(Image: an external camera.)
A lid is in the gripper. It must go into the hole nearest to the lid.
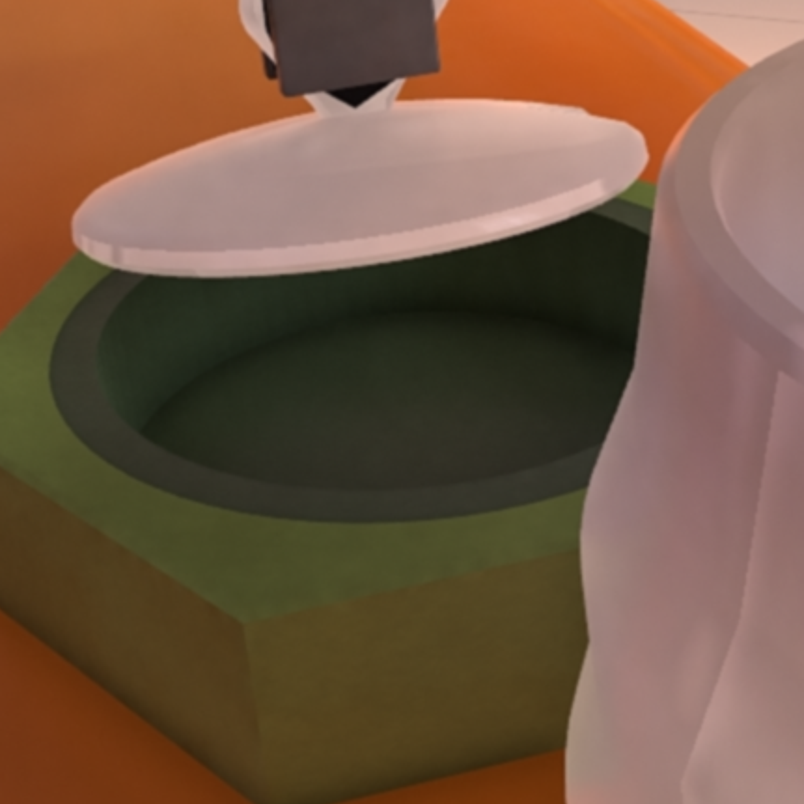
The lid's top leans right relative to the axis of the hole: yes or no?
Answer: No
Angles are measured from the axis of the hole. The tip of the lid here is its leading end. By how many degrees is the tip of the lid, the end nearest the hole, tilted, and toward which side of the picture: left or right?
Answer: 3° to the right
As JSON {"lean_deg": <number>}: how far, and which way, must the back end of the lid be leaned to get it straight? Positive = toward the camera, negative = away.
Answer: {"lean_deg": 11}
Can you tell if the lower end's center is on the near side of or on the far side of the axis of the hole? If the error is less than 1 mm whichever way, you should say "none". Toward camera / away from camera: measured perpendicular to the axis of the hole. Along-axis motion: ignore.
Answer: Far side
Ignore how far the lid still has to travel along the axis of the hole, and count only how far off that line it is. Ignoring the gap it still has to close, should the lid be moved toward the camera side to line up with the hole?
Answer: Yes
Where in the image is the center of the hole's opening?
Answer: (397, 316)
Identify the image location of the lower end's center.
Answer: (356, 196)
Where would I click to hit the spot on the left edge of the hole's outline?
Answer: (97, 342)
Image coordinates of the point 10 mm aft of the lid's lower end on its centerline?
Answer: (346, 121)
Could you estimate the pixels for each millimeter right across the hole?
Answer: 8.0
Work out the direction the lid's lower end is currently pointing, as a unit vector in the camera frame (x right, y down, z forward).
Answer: [0.15, 0.94, 0.29]
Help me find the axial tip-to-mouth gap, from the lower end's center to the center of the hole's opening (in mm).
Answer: 9.2 mm
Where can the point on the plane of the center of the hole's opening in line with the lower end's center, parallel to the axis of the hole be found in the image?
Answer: (362, 258)
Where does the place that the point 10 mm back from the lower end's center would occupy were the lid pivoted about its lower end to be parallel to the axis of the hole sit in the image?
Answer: (350, 124)
